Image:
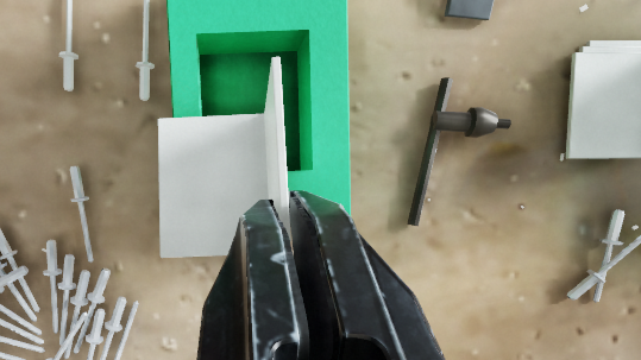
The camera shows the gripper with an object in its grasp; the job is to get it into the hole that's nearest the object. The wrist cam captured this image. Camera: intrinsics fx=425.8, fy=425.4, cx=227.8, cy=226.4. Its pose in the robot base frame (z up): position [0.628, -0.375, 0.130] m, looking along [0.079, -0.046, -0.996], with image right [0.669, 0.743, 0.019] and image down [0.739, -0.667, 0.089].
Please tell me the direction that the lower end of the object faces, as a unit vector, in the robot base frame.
[0.20, -0.11, -0.97]
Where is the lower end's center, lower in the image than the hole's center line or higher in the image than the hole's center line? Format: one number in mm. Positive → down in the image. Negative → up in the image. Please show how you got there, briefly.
Lower end at (216, 185), hole at (255, 103)
Gap along the axis ≈ 7.1 mm
Pushed straight in, it lands at (216, 185)
Its miss has a component of 82.6 px down in the image
Scale that way ≈ 3.24 px/mm
Offset = 82.6 / 3.24 = 25.5 mm
=> +25.5
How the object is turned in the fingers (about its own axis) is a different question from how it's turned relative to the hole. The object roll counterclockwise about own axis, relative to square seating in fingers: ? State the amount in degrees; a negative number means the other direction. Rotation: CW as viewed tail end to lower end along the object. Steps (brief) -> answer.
Across its lower end, its midline runs from (160, 187) to (273, 182)
Square in the fingers, that would run from (160, 187) to (274, 183)
So it's rolled about 1° counterclockwise
=> +1
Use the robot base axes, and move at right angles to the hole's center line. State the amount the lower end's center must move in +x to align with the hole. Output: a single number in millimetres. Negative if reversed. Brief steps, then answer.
Move right ≈ 11.9 mm, along [0.67, 0.74, 0.00]
Move down in the image ≈ -25.5 mm, along [0.74, -0.67, 0.00]
x: 11.9 × 0.67 + -25.5 × 0.74 = -10.9 mm
=> -10.9
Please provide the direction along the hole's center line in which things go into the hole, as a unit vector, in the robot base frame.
[0.00, 0.00, -1.00]
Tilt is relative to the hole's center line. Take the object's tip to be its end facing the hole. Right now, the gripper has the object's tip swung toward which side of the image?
Right
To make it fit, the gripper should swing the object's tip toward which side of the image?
Left
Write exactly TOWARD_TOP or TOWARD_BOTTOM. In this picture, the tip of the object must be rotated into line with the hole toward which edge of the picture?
TOWARD_TOP
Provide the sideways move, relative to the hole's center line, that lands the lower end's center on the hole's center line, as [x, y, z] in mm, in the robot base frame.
[-11.0, 25.9, 0.0]
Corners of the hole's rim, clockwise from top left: (195, 33), (309, 29), (312, 170), (202, 174)
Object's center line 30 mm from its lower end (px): (209, 155)
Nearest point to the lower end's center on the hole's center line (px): (257, 98)
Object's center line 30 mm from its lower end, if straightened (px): (215, 184)
